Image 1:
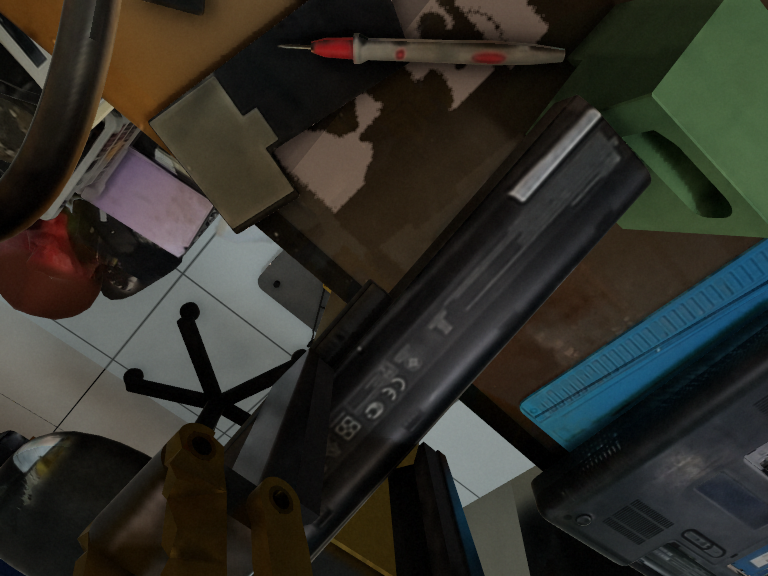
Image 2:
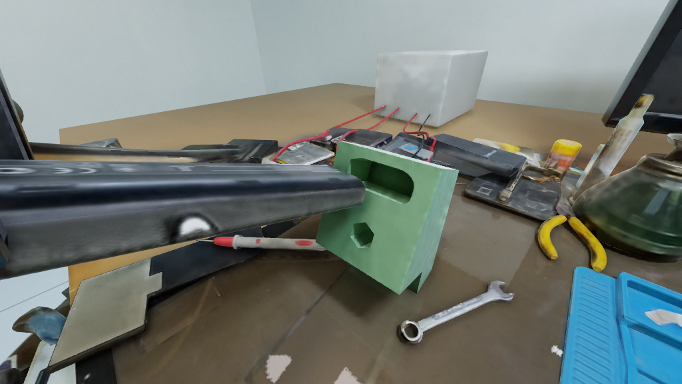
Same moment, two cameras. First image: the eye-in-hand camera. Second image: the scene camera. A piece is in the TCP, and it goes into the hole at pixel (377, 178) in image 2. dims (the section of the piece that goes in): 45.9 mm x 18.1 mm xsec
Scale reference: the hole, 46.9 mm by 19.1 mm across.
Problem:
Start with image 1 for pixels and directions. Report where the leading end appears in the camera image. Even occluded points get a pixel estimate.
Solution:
(608,142)
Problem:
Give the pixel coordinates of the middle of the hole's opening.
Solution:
(681,177)
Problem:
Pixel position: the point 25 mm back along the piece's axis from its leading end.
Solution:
(562,194)
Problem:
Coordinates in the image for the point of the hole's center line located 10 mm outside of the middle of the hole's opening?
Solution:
(664,199)
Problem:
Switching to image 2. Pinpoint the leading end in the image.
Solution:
(338,183)
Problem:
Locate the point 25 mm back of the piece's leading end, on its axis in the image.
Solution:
(311,185)
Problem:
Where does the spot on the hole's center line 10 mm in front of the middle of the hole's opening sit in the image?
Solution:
(369,178)
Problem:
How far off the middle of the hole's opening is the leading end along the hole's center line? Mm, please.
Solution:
3.6 mm
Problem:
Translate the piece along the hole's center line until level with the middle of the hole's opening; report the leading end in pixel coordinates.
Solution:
(342,183)
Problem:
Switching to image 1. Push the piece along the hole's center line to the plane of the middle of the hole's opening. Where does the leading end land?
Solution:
(614,134)
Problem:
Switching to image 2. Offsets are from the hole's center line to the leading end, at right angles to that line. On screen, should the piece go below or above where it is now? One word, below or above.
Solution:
above
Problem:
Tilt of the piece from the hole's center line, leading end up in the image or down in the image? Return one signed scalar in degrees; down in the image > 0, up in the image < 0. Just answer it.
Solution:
-1
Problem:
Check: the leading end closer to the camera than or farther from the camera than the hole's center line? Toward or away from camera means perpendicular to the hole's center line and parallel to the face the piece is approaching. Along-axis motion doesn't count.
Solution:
Farther
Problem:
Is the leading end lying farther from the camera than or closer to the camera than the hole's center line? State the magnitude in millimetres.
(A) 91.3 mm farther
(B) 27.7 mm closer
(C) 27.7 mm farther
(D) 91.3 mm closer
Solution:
C
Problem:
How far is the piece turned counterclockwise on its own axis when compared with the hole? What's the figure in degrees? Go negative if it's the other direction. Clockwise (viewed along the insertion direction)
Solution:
0
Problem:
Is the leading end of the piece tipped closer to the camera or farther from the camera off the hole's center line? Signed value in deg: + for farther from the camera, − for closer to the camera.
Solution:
-4
